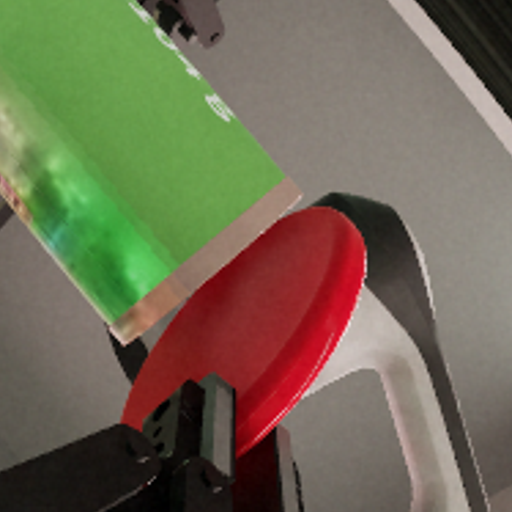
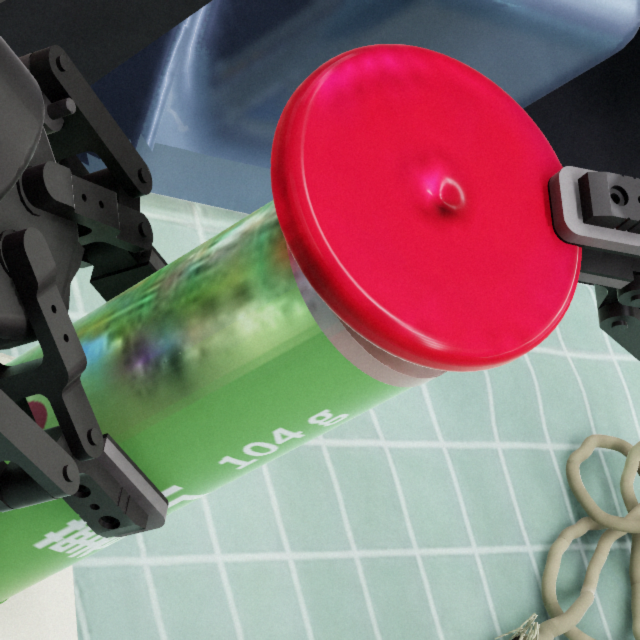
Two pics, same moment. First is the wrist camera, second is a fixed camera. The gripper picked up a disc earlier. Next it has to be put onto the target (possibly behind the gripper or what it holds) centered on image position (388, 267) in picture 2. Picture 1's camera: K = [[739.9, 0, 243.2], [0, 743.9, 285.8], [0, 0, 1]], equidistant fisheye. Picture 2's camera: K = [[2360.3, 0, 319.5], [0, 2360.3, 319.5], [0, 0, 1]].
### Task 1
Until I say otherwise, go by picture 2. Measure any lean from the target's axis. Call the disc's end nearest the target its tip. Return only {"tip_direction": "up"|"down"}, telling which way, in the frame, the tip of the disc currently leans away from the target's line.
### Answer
{"tip_direction": "down"}
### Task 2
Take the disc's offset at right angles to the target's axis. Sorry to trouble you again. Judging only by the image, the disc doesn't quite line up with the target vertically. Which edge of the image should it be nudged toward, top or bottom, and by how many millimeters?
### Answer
Bottom, 8.8 mm
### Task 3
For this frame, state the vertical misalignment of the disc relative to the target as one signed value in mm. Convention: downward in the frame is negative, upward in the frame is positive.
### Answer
+8.8 mm
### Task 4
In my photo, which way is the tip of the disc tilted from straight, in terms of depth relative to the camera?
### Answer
Away from the camera
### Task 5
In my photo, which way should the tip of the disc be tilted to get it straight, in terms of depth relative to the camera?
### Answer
Toward the camera
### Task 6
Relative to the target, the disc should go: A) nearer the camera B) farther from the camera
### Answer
A
